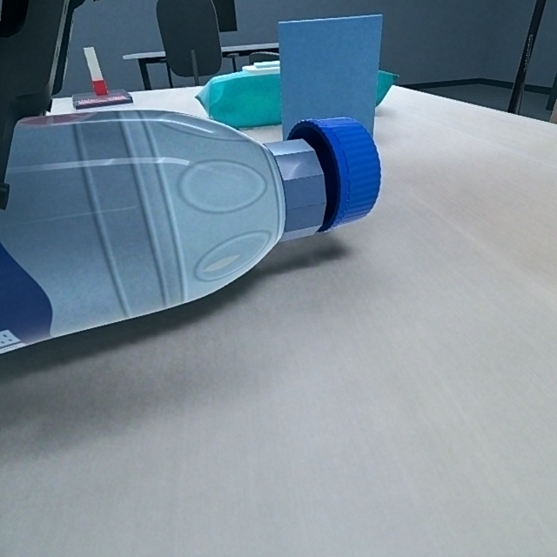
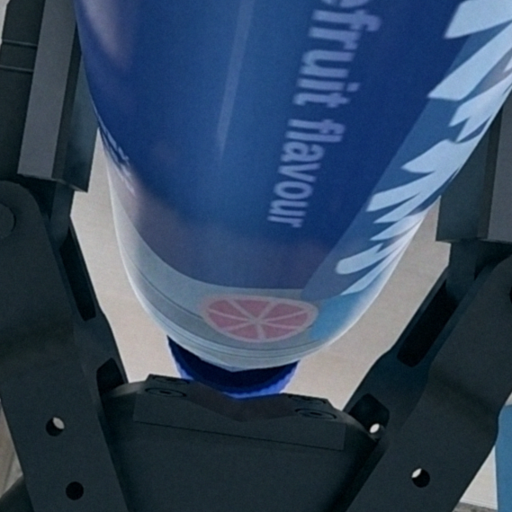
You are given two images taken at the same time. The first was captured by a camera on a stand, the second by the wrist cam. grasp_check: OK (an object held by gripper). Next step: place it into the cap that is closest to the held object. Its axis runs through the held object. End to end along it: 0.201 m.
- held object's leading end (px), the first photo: (302, 188)
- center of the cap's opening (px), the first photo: (308, 179)
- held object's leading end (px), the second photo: (238, 311)
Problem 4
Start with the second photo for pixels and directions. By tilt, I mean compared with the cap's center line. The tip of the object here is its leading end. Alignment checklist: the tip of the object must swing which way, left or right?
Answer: right
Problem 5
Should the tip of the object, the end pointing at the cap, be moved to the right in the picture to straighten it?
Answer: Yes
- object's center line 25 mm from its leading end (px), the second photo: (245, 276)
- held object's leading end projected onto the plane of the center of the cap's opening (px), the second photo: (238, 315)
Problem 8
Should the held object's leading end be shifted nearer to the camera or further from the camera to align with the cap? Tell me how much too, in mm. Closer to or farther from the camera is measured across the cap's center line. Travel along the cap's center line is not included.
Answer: 3.0 mm nearer
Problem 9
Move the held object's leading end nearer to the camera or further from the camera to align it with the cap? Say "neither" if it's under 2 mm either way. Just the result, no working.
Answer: nearer
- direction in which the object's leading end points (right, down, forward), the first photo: [0.91, -0.23, 0.34]
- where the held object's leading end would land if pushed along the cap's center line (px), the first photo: (309, 187)
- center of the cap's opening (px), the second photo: (237, 325)
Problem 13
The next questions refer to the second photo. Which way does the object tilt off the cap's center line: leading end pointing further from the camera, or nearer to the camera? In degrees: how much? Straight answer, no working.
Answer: 1.3° further
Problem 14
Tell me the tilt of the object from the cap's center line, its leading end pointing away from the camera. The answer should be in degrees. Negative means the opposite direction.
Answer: 1.3
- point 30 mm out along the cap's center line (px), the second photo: (239, 281)
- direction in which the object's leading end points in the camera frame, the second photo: [-0.06, 0.48, 0.88]
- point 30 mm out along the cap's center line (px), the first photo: (234, 194)
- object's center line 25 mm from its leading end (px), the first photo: (239, 199)
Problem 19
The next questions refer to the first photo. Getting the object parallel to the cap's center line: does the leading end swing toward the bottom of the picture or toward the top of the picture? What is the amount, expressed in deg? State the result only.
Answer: 2.2° up
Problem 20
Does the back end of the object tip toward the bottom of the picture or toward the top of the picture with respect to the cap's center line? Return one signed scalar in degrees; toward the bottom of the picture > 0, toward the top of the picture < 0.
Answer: -2.2
